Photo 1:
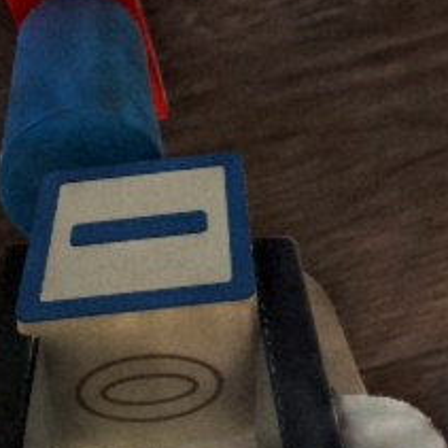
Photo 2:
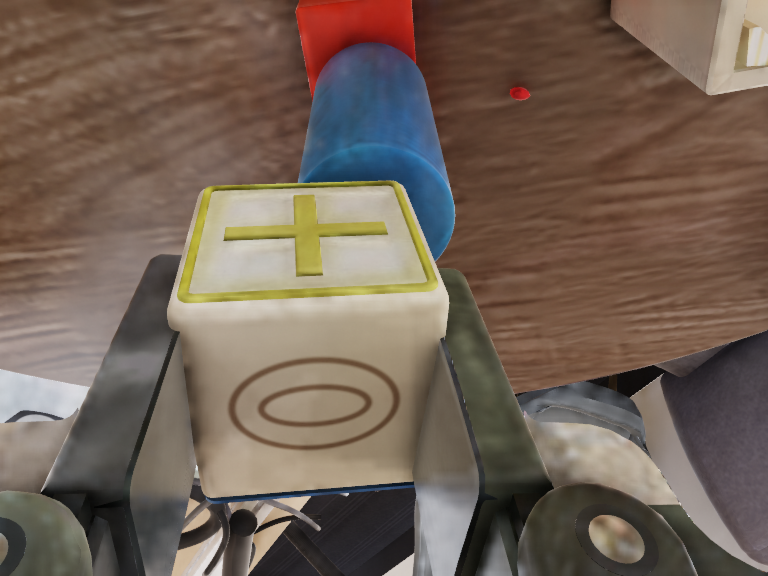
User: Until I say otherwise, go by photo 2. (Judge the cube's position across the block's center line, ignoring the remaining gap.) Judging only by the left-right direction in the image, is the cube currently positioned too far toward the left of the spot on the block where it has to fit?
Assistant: Yes
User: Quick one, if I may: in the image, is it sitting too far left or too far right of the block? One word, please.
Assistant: left
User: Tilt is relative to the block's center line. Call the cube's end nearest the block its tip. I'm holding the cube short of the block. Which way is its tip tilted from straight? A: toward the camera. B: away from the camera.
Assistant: B
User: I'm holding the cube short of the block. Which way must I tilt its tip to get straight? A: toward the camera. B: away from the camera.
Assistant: A
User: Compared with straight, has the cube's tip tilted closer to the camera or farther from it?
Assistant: Farther from the camera.
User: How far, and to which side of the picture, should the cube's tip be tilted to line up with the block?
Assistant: 4° to the right
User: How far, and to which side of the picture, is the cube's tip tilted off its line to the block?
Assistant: 4° to the left
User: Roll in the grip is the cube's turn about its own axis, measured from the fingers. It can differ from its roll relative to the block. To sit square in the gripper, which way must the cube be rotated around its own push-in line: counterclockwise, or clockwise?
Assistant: It must be rotated clockwise, by 5 degrees.
